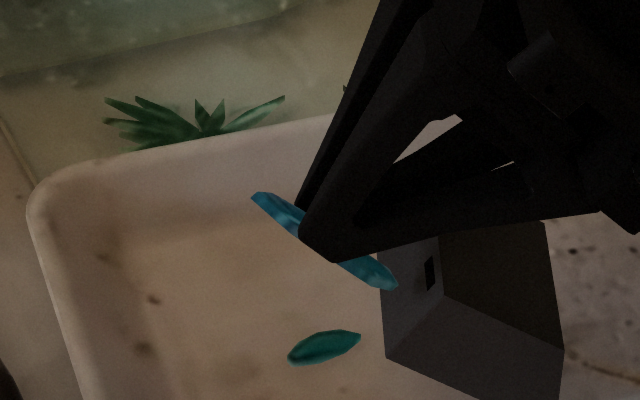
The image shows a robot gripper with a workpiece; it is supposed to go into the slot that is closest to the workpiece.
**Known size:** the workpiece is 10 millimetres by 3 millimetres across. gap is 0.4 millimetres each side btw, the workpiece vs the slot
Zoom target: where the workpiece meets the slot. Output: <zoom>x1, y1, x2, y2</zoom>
<zoom>330, 180, 480, 330</zoom>
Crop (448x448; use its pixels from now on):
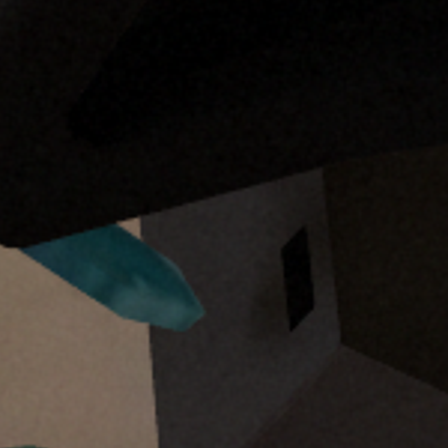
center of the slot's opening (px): (297, 277)
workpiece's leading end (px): (194, 316)
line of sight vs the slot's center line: 63.2°
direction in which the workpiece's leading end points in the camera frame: [0.73, 0.49, 0.47]
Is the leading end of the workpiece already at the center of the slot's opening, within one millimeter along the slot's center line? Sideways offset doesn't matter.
no
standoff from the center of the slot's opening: 6.3 mm
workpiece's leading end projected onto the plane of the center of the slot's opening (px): (250, 342)
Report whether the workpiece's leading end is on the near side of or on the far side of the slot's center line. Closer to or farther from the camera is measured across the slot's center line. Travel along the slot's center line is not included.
far side
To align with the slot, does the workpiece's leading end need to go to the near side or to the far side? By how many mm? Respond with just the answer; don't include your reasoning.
near side, 3.1 mm
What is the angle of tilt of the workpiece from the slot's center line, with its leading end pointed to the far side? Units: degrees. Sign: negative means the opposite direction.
4.9
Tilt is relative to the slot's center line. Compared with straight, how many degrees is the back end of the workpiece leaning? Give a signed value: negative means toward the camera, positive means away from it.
-4.9°
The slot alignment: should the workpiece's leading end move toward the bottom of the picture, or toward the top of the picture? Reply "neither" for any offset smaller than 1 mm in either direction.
up
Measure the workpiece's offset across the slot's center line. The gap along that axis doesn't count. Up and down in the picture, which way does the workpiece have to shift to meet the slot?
Up
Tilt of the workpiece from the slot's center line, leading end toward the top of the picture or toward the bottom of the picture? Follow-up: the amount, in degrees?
down, 7.4°
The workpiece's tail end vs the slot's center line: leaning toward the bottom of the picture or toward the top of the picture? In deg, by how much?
up, 7.4°
